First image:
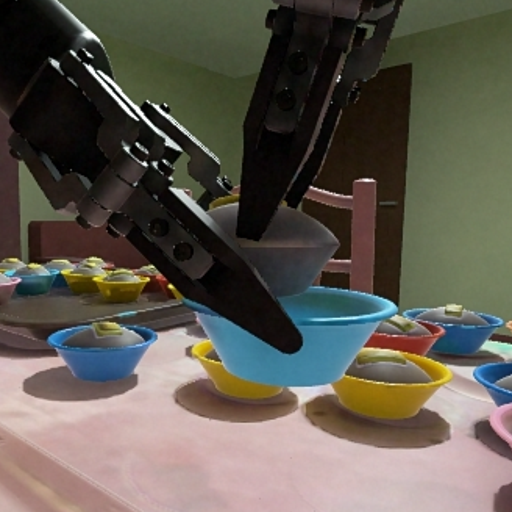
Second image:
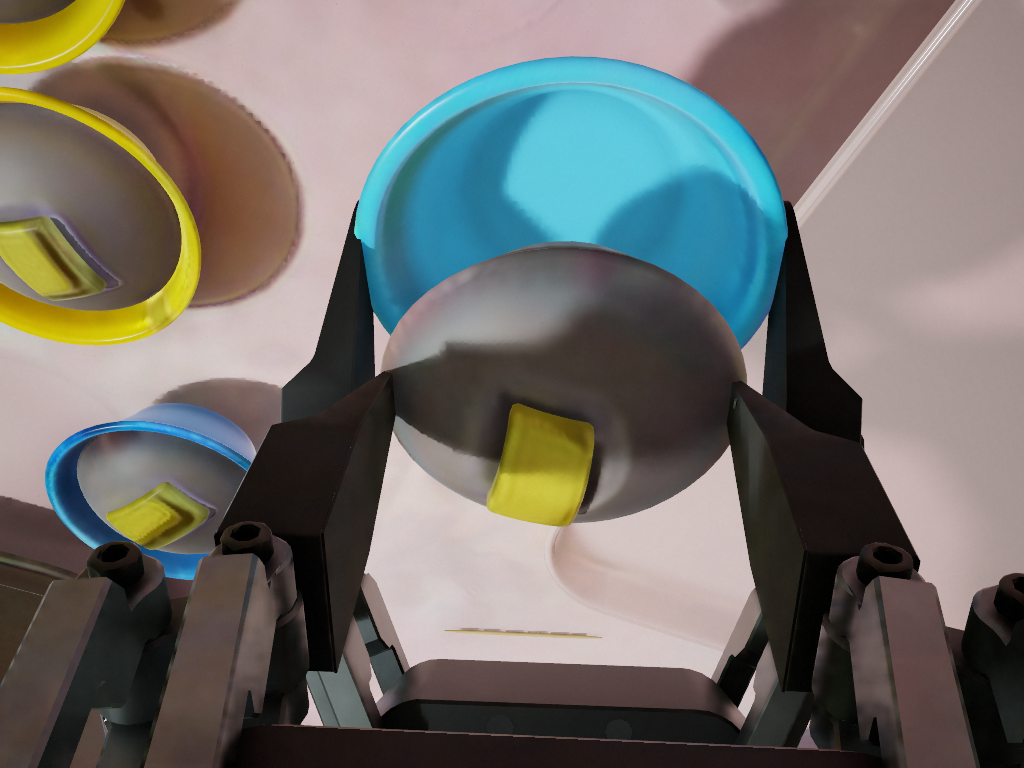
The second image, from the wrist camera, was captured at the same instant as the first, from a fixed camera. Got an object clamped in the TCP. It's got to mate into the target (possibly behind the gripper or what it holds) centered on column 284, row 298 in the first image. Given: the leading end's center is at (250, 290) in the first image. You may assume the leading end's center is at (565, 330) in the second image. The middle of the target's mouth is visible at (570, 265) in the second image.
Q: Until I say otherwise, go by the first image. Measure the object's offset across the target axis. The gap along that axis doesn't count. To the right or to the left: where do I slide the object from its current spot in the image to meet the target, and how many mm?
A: To the right, 13 mm
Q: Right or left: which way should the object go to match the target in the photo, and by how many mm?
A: Right, 13 mm
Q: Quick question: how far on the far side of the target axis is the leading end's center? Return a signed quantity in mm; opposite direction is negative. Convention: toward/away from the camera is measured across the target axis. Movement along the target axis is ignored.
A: 2
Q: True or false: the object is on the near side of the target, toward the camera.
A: False
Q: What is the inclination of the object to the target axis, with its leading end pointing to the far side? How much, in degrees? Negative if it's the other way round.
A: 0
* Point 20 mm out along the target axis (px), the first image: (286, 245)
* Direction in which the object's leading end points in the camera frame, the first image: [-0.01, 0.99, 0.11]
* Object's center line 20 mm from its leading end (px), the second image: (563, 406)
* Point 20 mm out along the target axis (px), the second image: (569, 339)
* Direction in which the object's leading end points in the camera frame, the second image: [0.06, -0.69, 0.72]
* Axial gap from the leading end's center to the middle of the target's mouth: 2 mm
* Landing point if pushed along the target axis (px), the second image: (565, 322)
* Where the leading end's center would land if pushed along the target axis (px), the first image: (250, 296)
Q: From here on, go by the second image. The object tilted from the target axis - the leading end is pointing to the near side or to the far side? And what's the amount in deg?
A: 0°
